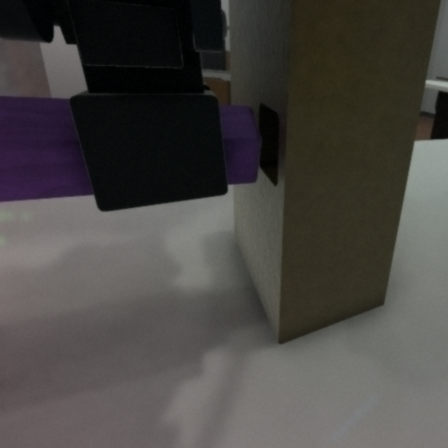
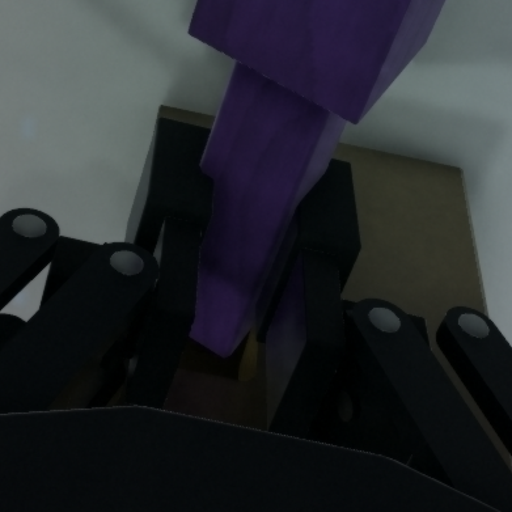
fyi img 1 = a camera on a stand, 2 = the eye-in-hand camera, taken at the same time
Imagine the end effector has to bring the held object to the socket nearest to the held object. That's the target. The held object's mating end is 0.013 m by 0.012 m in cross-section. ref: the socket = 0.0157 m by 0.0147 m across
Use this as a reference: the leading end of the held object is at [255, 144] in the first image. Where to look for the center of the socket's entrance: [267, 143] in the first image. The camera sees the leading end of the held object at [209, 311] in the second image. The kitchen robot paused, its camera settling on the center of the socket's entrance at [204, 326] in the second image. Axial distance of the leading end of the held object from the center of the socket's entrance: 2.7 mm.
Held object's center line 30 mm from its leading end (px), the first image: [70, 148]
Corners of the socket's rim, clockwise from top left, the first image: [259, 101], [279, 114], [277, 189], [258, 165]
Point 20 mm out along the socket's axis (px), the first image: [159, 146]
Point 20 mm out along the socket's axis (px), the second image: [235, 216]
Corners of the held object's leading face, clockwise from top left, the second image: [194, 262], [269, 306], [224, 365], [145, 315]
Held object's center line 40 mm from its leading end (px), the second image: [301, 70]
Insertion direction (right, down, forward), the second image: [-0.21, 0.80, 0.57]
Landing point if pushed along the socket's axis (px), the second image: [205, 324]
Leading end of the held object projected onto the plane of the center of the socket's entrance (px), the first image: [267, 144]

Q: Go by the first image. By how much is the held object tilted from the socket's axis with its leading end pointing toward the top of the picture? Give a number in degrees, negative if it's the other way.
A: -1

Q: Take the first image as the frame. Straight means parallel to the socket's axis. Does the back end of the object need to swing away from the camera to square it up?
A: No

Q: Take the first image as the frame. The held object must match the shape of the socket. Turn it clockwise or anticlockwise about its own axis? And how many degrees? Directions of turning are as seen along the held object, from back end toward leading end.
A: Anticlockwise, 24 deg

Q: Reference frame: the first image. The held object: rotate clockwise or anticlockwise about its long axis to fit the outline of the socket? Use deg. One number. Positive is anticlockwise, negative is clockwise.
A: 24
